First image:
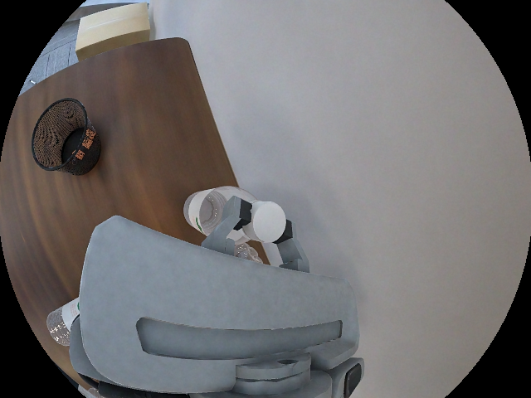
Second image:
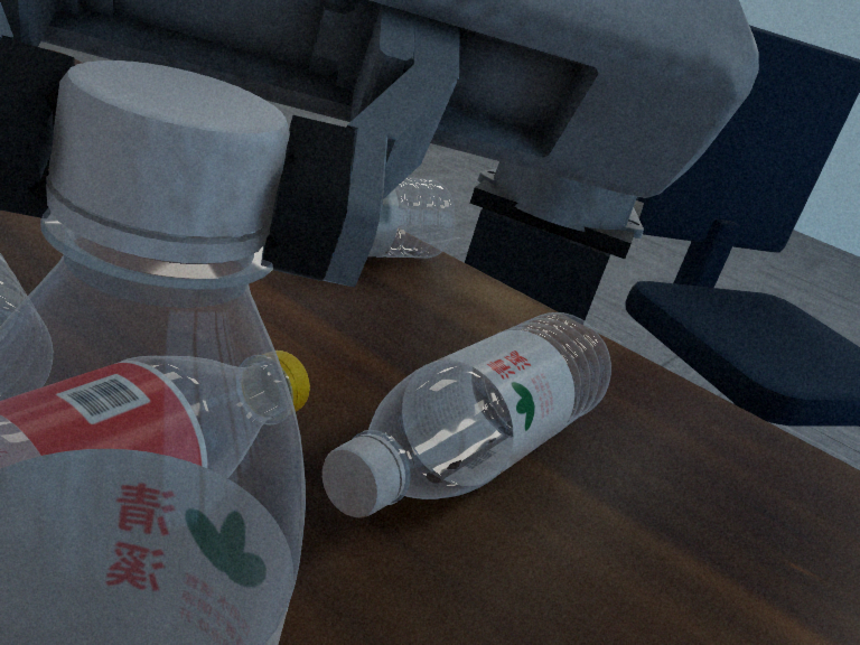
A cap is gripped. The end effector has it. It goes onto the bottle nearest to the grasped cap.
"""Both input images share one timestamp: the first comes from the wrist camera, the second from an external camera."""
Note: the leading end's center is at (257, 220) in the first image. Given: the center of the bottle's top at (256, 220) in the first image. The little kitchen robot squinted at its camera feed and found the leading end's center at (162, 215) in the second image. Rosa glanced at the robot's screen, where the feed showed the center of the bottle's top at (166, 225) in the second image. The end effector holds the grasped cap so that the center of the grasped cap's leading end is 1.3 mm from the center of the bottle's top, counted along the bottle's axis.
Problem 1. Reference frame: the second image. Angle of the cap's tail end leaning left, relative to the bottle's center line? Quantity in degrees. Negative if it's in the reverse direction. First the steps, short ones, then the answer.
Leading end at (162, 215)
10 mm back along its center line: (172, 150)
If it were straight, that would be at (172, 150)
The difference has a component of 0.6 px right
At about 7.48 px/mm, that's 0.6 / 7.48 = 0.1 mm
Its tail end leans asin(0.1 / 10) = 1° that way, so its leading end points left
Answer: -1
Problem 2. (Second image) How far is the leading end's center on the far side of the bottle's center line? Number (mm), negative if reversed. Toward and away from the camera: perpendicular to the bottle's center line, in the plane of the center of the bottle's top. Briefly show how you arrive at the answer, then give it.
The second image: leading end at (162, 215), bottle at (166, 225)
The first image: leading end at (257, 220), bottle at (256, 220)
Let g be the gap along the axis, d the offset away from the second image's camera, and s the offset to the right in the second image
s ≈ -0.7 mm
In the second image it looks 1.3 mm out along the axis: 0.93 g + 0.37 d = 1.3
In the first image it looks 0.4 mm across the axis (down is positive): 1.0 d - 0.1 s = 0.4
Solving: g = 1.3 mm, d = 0.3 mm
Answer: 0.3
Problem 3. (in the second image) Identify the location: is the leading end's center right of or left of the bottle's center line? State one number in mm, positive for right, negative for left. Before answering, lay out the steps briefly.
Leading end at (162, 215), bottle at (166, 225)
Gap along the axis ≈ 1.3 mm
Pushed straight on, it lands at (161, 224)
Its miss has a component of 5.2 px left
Scale that way ≈ 7.19 px/mm
Offset = 5.2 / 7.19 = 0.7 mm
Answer: -0.7
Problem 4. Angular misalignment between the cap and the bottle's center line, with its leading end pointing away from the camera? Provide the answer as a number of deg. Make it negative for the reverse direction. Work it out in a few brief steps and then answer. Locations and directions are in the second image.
If it were straight, the cap would be seen about 69° from end-on
It's seen about 68° from end-on
Its tail end leans 69 - 68 = 1° towards the camera, so its leading end points away from the camera
Answer: 1
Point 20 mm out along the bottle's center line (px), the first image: (270, 222)
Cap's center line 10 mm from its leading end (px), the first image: (264, 221)
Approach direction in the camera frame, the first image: [-0.55, 0.01, 0.83]
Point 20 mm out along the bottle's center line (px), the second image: (186, 91)
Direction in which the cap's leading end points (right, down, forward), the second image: [-0.28, 0.87, 0.42]
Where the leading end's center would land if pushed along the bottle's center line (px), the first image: (256, 220)
